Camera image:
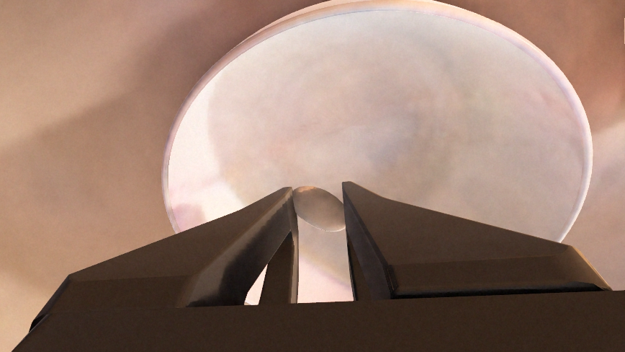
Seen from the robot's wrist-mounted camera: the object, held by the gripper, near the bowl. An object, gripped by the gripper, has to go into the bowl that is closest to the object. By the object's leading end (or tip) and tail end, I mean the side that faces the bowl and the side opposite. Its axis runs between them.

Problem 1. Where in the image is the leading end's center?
[320, 207]
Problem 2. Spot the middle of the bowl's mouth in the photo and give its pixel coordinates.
[355, 215]
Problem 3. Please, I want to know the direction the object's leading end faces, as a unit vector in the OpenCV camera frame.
[0.03, -0.63, 0.78]
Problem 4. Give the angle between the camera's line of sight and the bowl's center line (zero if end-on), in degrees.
41.4 degrees
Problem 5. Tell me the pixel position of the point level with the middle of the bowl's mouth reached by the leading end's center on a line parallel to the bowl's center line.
[320, 199]
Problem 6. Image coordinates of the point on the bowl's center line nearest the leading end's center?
[356, 223]
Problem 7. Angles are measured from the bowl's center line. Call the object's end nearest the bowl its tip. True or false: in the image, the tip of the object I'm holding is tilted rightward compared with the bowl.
False
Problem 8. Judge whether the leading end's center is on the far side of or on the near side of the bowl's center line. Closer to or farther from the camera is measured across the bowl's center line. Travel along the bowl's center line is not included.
near side
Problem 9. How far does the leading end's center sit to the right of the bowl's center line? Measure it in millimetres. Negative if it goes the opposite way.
-10
